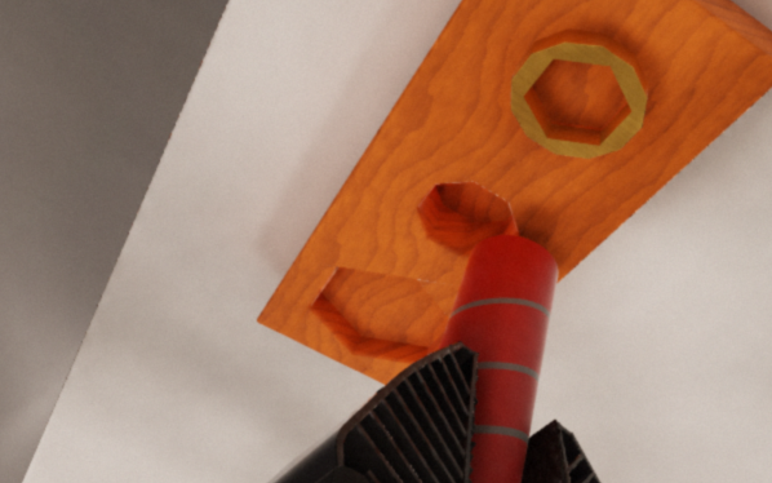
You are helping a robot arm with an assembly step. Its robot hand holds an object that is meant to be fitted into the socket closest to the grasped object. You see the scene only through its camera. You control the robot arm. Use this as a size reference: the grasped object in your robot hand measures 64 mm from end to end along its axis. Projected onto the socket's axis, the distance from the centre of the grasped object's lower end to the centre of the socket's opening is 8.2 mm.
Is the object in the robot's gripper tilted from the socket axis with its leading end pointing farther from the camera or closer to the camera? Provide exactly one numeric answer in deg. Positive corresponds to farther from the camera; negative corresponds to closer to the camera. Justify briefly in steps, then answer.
If it were straight, the object would be seen about 48° from end-on
It's seen about 49° from end-on
Its rear end leans 49 - 48 = 1° farther from the camera, so its leading end points closer to the camera
So: -1
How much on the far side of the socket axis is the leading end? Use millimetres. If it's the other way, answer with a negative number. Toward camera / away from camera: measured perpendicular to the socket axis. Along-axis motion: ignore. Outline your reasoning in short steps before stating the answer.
Leading end at (514, 264), socket at (466, 221)
Gap along the axis ≈ 8.2 mm
Pushed straight in, it lands at (519, 243)
Its miss has a component of 5.3 px farther from the camera
Scale that way ≈ 2.57 px/mm
Offset = 5.3 / 2.57 = 2.1 mm
So: 2.1
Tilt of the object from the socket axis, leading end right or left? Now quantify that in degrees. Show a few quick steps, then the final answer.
Leading end at (514, 264)
30 mm back along its center line: (489, 362)
If it were straight, that would be at (488, 361)
The difference has a component of 0.5 px right
At about 4.37 px/mm, that's 0.5 / 4.37 = 0.1 mm
Its rear end leans asin(0.1 / 30) = 0° that way
So: 0°
